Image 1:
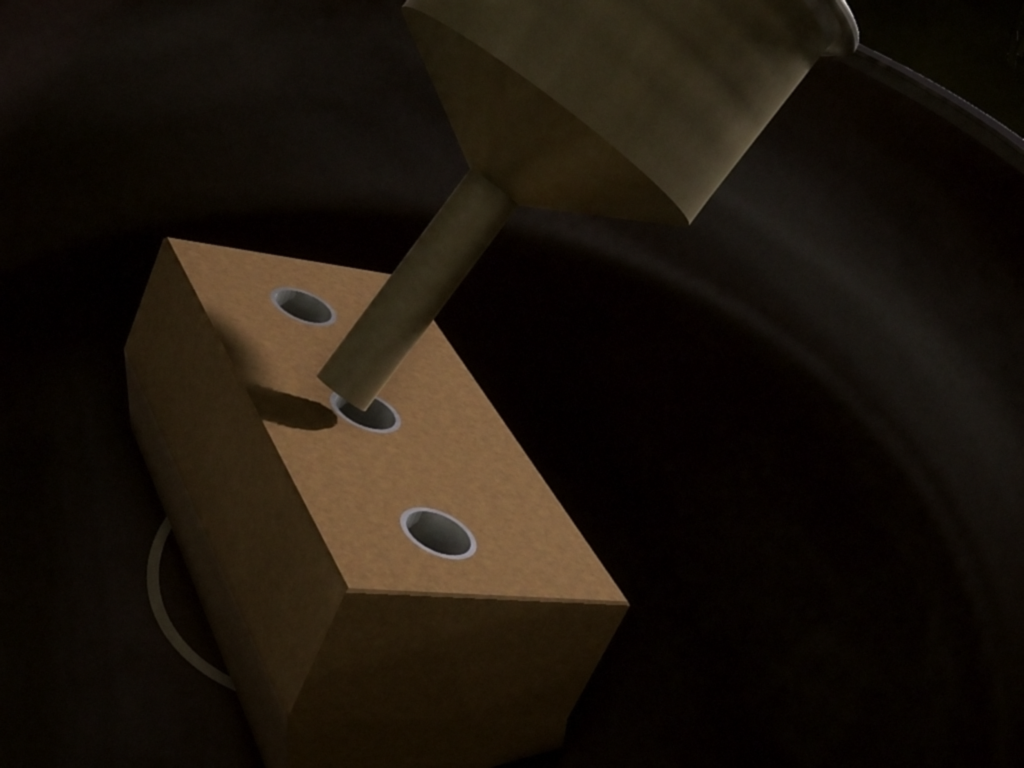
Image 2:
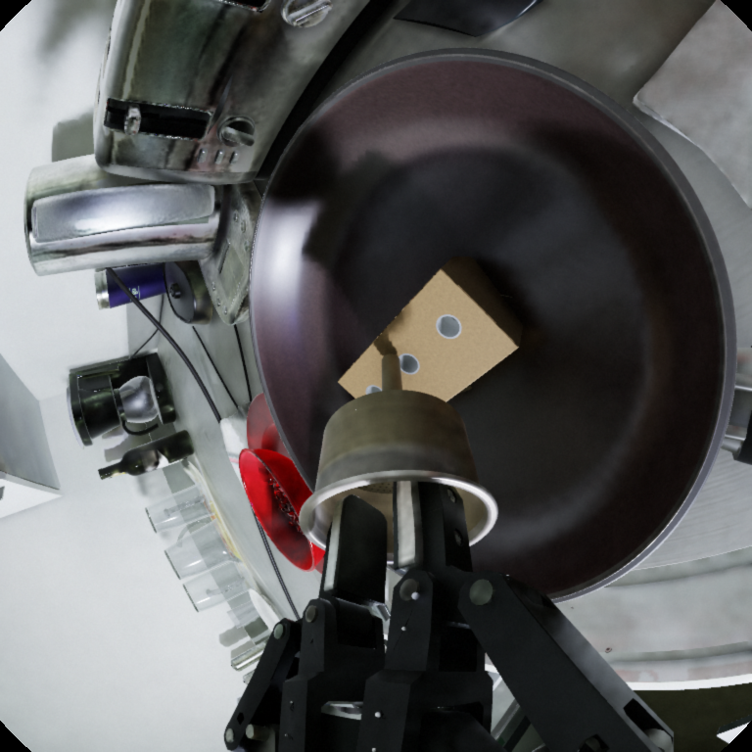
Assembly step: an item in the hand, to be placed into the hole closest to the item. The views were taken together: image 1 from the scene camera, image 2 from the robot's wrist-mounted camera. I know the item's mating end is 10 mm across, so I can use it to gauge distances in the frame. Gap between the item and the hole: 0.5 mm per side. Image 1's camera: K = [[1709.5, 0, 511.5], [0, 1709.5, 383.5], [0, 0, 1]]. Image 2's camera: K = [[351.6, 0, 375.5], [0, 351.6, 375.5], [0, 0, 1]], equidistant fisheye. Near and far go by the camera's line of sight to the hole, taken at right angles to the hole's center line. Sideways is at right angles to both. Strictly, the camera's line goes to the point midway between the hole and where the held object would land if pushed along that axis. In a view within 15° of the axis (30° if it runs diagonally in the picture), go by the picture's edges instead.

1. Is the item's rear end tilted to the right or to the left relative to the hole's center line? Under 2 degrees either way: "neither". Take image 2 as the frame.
right
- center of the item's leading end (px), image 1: (341, 393)
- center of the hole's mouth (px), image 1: (365, 410)
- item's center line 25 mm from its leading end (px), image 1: (430, 272)
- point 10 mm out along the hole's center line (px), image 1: (386, 362)
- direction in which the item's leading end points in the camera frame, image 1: [-0.60, 0.80, 0.03]
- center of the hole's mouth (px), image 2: (408, 364)
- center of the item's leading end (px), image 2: (390, 361)
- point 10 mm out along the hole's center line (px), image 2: (401, 373)
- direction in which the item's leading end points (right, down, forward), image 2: [0.00, -0.63, 0.78]
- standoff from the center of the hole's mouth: 4.8 mm
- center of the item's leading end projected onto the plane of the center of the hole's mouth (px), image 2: (394, 357)
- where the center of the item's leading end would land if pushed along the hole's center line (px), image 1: (330, 416)

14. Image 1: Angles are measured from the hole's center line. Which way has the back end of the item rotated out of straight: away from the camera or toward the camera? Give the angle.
Away from the camera, 22°

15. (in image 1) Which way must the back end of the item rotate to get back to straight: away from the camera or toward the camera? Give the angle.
Toward the camera, 22°
